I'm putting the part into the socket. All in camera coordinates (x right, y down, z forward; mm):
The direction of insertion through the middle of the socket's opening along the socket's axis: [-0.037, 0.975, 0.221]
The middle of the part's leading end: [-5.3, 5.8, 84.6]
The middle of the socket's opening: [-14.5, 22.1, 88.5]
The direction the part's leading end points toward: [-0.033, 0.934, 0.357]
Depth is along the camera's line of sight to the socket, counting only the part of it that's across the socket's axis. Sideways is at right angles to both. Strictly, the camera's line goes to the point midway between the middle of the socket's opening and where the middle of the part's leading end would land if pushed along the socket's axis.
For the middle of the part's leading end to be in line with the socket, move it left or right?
left

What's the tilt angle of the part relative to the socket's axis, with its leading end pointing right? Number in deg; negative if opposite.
1

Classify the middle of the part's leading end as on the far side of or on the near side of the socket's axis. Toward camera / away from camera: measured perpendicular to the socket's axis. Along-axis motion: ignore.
near side

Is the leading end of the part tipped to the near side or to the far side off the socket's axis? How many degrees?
8 deg to the far side
